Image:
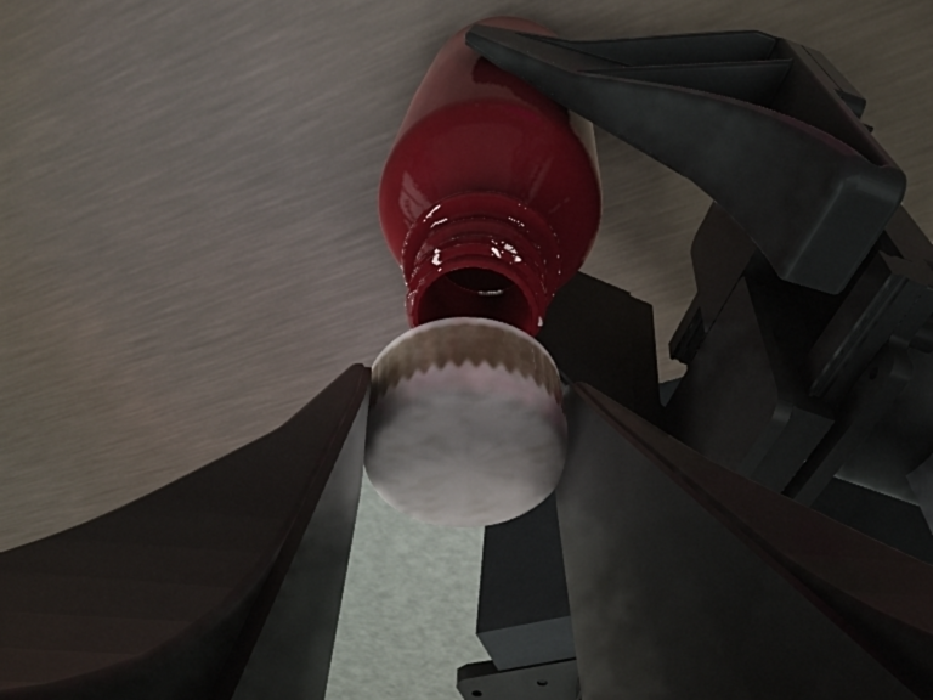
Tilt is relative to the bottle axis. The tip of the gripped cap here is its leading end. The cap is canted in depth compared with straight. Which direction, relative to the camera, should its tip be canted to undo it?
Away from the camera

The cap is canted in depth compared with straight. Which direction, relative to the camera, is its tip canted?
Toward the camera

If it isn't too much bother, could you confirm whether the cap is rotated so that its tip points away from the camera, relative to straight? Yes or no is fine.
No

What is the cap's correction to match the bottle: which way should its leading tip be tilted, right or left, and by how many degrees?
Right, 7.1 degrees

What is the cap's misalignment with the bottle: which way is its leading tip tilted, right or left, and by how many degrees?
Left, 7.1 degrees

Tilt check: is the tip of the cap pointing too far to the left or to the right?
left

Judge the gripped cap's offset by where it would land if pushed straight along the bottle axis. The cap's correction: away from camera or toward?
Away from the camera.
